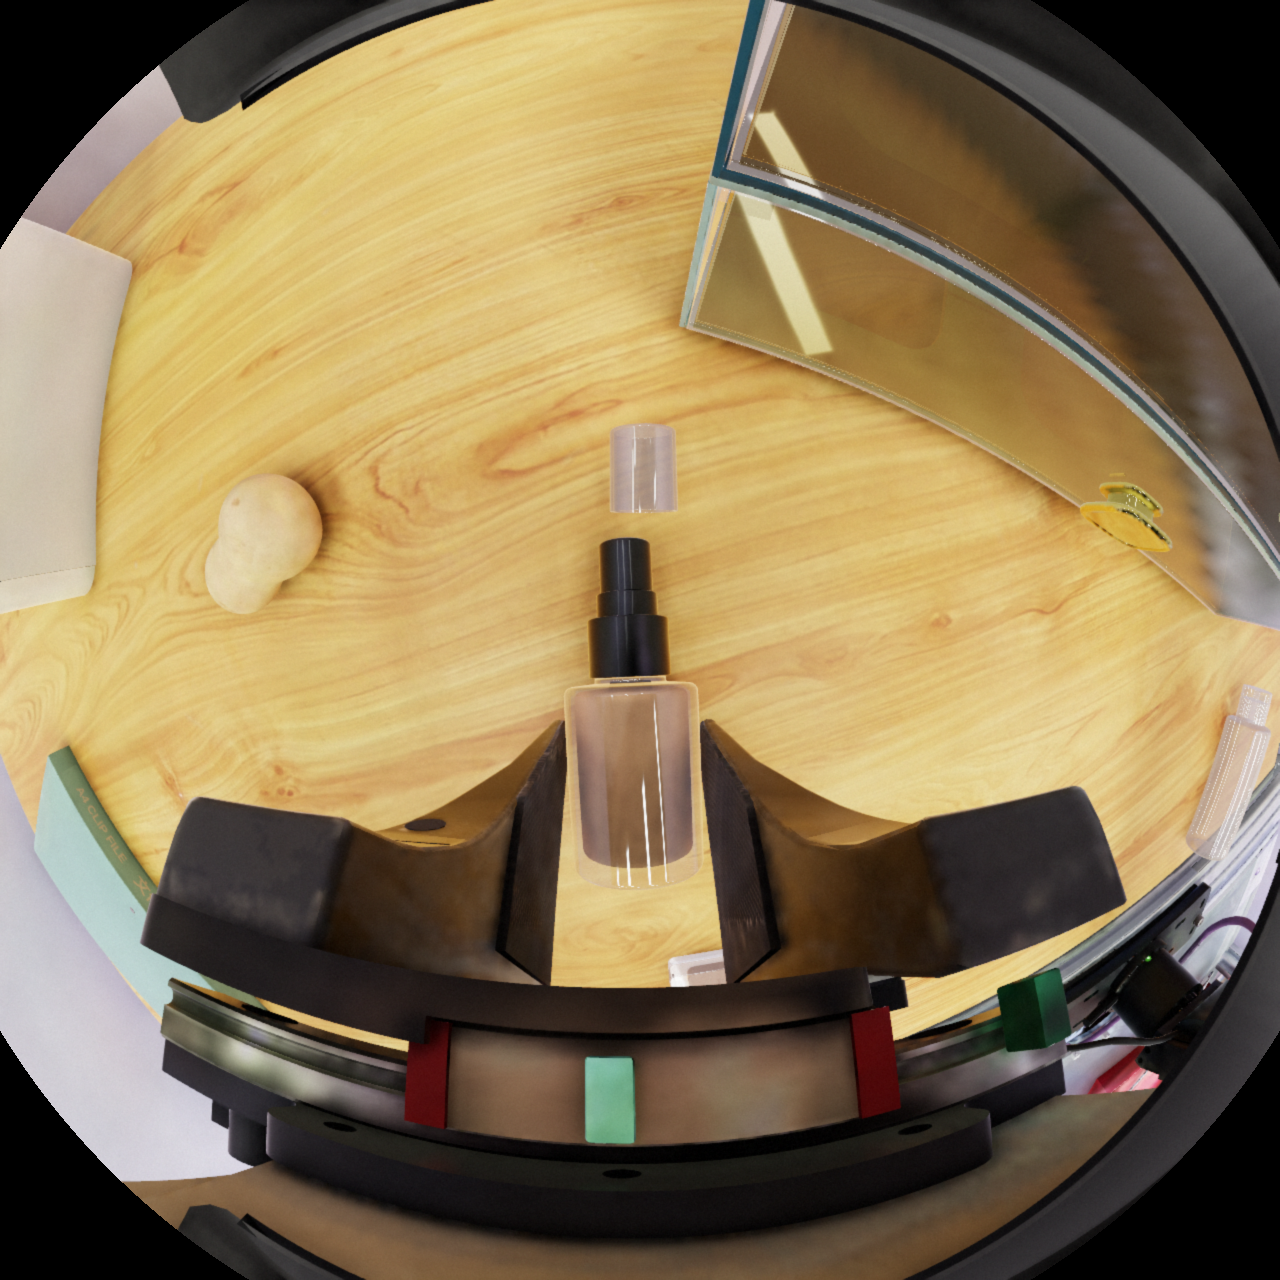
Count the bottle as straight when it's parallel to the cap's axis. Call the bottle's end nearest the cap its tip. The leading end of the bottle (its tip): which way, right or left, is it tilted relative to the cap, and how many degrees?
Left, 1.6°
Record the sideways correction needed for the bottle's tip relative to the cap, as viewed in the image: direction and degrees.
Right, 1.6°
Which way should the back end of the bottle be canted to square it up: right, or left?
It should be canted left.
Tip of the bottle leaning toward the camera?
No
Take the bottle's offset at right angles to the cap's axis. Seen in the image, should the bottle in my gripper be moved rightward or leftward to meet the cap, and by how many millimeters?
Rightward, 5.6 mm
